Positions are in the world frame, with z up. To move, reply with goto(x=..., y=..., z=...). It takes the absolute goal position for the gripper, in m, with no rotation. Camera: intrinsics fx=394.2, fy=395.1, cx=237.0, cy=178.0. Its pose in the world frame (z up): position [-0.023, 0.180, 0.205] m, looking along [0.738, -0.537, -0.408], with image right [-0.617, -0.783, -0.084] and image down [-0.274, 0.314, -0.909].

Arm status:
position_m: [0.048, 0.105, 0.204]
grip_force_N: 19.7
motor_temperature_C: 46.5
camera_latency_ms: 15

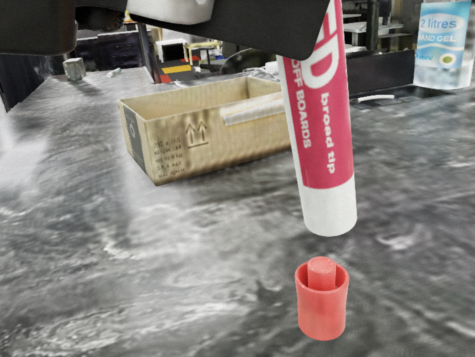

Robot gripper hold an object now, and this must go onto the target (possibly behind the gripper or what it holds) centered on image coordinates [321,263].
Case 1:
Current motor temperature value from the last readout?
46.5 C
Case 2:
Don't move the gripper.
goto(x=0.048, y=0.105, z=0.204)
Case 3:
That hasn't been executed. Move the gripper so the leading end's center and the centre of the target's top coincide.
goto(x=0.049, y=0.108, z=0.187)
